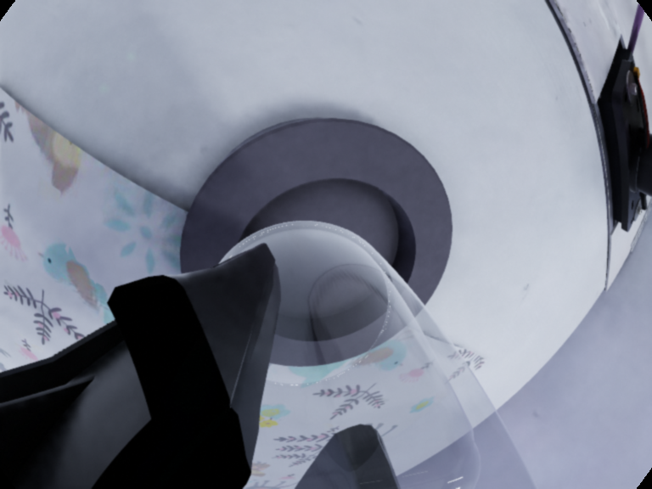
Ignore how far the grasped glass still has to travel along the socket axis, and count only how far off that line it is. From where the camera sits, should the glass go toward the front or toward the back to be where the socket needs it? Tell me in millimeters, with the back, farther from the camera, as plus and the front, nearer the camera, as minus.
-5.3 mm

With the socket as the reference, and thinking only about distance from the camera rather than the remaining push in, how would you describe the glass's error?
Further from the camera than the target

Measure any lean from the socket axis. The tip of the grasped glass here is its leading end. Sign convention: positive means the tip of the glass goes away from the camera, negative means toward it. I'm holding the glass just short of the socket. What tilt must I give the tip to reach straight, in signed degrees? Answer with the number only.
-11

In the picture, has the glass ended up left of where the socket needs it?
Yes

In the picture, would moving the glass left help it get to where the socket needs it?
No
